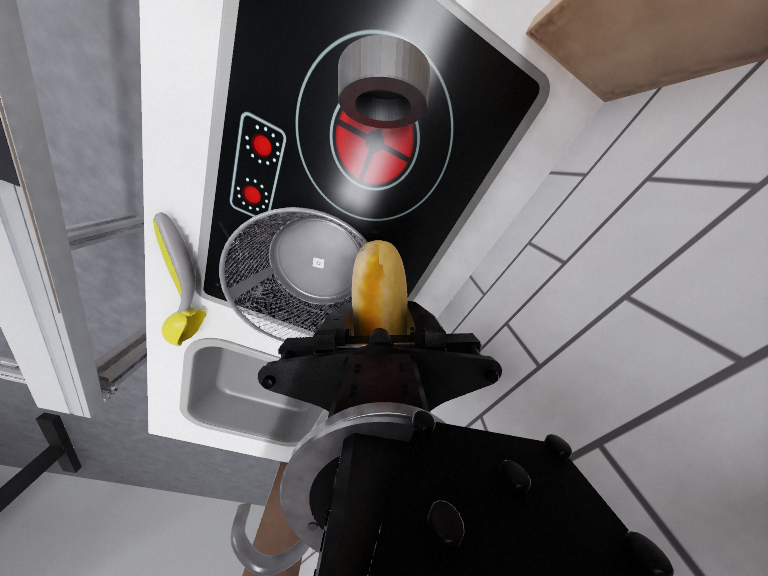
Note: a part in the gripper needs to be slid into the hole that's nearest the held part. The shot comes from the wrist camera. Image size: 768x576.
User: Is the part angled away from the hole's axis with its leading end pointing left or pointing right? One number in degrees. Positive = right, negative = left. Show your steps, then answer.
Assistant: Leading end at (377, 240)
50 mm back along its center line: (380, 316)
If it were straight, that would be at (374, 315)
The difference has a component of 5.8 px right
At about 1.49 px/mm, that's 5.8 / 1.49 = 3.9 mm
Its back end leans asin(3.9 / 50) = 4° that way, so its leading end points left
Answer: -4

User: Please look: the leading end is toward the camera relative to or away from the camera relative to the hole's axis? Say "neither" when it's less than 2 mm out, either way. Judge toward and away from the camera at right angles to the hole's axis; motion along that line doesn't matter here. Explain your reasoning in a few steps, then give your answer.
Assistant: Leading end at (377, 240), hole at (383, 107)
Gap along the axis ≈ 68.4 mm
Pushed straight in, it lands at (383, 115)
Its miss has a component of 8.2 px away from the camera
Scale that way ≈ 1.03 px/mm
Offset = 8.2 / 1.03 = 8.0 mm
Answer: away
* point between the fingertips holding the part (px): (380, 317)
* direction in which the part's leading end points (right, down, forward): [-0.03, -0.98, -0.21]
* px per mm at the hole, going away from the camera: 1.1
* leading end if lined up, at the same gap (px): (377, 240)
